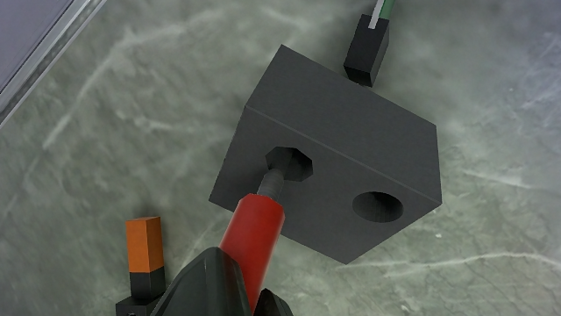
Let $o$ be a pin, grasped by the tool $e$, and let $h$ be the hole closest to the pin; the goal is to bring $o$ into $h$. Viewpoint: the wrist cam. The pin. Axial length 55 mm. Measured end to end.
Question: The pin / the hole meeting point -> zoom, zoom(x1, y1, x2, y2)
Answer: zoom(170, 96, 390, 316)
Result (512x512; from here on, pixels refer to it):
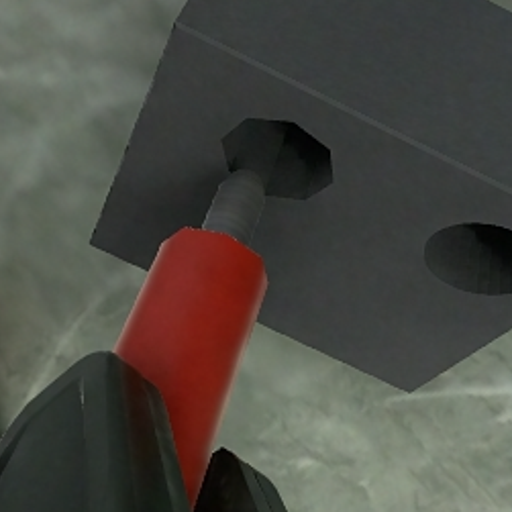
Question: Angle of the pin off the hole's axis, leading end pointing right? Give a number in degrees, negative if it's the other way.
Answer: 0
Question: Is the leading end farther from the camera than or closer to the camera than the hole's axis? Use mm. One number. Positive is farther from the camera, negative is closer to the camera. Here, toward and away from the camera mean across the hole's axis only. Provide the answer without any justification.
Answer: 3
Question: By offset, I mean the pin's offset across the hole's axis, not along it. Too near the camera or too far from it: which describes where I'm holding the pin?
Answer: Too far from it.
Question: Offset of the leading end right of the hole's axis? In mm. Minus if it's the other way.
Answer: -3
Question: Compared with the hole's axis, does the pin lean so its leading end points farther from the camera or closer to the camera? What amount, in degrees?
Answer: Closer, 1°
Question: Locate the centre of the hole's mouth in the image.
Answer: x=277, y=160
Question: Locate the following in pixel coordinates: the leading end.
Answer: x=248, y=177
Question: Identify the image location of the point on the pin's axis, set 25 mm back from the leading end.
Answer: x=179, y=354
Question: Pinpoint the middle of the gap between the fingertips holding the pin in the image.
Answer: x=62, y=509
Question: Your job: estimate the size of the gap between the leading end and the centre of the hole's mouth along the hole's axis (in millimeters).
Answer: 2 mm
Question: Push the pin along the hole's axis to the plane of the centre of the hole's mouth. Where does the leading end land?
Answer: x=253, y=165
